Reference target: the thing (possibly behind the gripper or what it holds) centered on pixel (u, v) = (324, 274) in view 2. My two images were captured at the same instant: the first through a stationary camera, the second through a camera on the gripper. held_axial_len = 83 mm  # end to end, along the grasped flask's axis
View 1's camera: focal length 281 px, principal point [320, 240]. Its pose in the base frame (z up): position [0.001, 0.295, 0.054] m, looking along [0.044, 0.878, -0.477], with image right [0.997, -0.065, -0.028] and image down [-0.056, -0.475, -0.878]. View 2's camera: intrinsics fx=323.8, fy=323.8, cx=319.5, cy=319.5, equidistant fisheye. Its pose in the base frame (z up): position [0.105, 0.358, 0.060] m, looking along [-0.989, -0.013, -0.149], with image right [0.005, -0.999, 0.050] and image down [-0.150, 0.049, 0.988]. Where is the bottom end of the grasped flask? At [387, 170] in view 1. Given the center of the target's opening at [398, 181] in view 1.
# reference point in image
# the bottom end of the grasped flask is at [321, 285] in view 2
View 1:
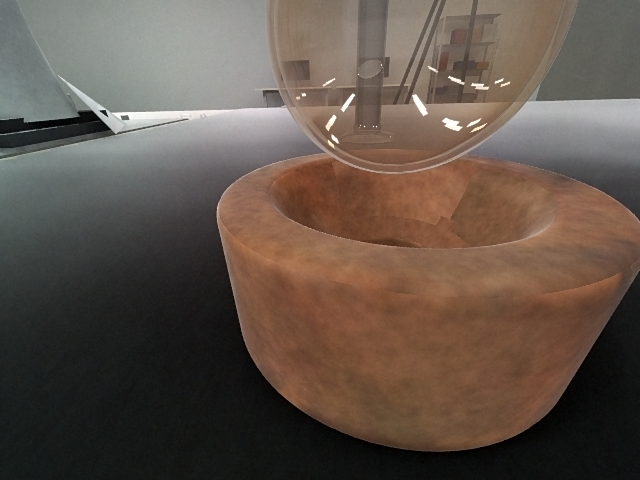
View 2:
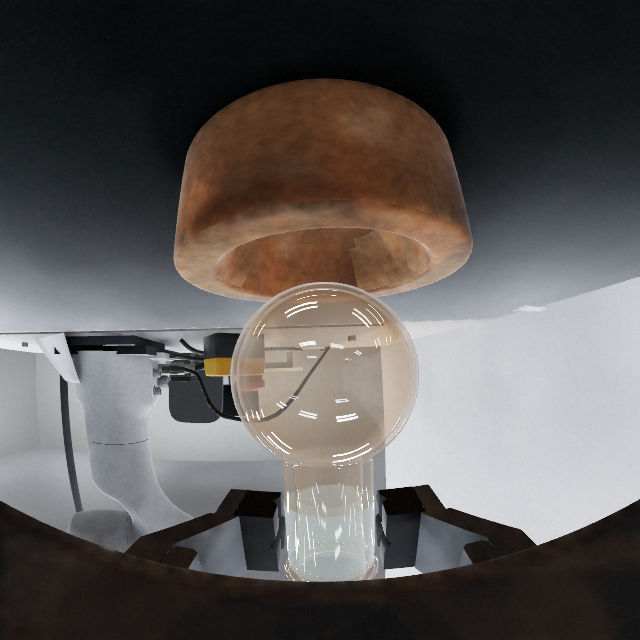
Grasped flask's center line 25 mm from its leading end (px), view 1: [402, 30]
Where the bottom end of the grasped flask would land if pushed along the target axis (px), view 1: [386, 181]
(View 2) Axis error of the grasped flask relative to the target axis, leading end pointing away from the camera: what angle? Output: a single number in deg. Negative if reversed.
1.1
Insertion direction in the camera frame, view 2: [-0.05, -0.99, 0.15]
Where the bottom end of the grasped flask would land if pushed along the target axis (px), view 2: [320, 276]
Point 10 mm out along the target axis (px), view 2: [326, 311]
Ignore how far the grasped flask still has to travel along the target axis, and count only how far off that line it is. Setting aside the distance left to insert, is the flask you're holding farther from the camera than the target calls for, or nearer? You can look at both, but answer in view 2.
Farther
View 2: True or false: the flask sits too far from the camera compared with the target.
True
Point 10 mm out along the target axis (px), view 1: [403, 134]
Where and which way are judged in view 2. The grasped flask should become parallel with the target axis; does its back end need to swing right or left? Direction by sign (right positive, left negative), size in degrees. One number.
0.8
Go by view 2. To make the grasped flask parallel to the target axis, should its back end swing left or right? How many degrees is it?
Right, 0.8°
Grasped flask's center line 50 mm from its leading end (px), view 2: [327, 471]
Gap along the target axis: 2 mm
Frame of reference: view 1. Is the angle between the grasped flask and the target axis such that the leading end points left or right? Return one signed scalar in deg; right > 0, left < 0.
-0.8
